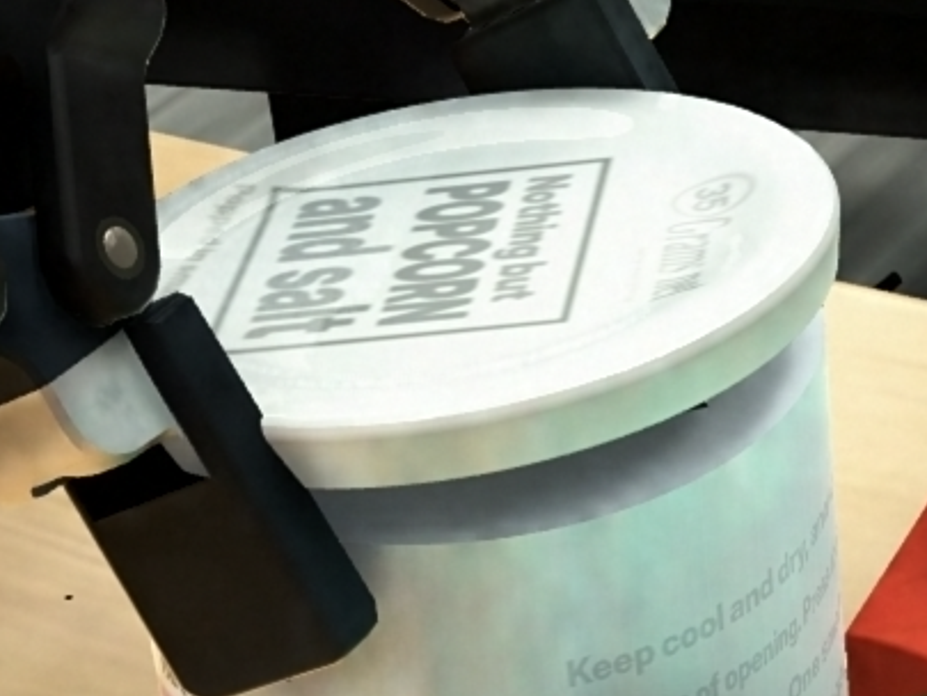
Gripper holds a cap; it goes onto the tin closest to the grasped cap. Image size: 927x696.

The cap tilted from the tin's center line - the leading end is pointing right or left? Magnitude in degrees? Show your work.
Leading end at x=457, y=305
10 mm back along its center line: x=440, y=215
If it were straight, that would be at x=447, y=218
The difference has a component of 6.2 px left
At about 9.97 px/mm, that's 6.2 / 9.97 = 0.6 mm
Its upper end leans asin(0.6 / 10) = 3° that way, so its leading end points right
So: Right, 3°

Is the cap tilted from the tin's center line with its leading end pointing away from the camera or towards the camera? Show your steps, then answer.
If it were straight, the cap would be seen about 60° from end-on
It's seen about 66° from end-on
Its upper end leans 66 - 60 = 6° away from the camera, so its leading end points towards the camera
So: Towards
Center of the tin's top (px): x=464, y=339
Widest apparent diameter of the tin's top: 722 px
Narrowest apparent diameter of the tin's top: 363 px
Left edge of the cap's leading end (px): x=79, y=372
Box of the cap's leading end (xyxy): [79, 148, 837, 490]
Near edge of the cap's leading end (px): x=475, y=478
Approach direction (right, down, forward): [0.10, 0.86, 0.50]
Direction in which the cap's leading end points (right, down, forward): [0.17, 0.90, 0.41]
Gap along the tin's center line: 6.0 mm
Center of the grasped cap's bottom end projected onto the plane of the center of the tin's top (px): x=463, y=355
